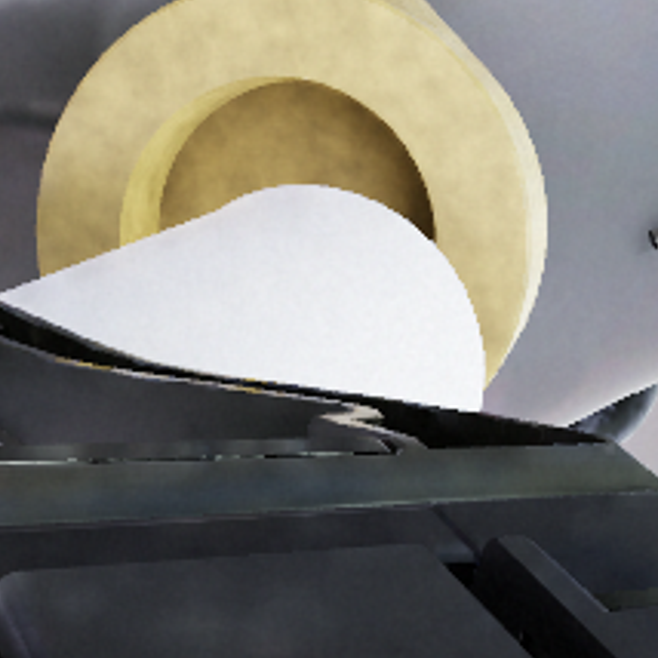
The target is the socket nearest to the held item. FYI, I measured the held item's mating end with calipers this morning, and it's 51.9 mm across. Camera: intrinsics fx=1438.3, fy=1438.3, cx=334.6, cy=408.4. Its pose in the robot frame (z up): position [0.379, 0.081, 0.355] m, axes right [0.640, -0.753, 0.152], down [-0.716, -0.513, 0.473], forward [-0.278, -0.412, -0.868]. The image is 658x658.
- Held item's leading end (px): (317, 358)
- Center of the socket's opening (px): (274, 242)
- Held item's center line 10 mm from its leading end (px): (290, 376)
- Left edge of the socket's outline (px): (119, 240)
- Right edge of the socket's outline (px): (436, 245)
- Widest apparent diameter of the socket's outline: 329 px
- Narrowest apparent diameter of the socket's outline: 313 px
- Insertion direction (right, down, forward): [0.21, -0.19, 0.96]
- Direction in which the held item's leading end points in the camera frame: [0.37, -0.29, 0.88]
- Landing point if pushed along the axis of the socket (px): (345, 338)
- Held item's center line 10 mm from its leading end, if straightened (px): (302, 369)
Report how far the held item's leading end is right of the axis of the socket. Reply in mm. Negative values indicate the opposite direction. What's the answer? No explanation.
12
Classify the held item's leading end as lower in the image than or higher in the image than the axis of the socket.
Lower
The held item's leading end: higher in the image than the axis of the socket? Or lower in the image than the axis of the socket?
Lower
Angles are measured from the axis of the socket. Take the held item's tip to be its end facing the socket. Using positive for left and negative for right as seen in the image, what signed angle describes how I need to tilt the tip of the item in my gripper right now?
9.6°
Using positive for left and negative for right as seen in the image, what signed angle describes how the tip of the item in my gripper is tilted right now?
-9.6°
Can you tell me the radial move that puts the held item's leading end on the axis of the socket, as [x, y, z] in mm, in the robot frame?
[3.8, 16.8, -8.7]
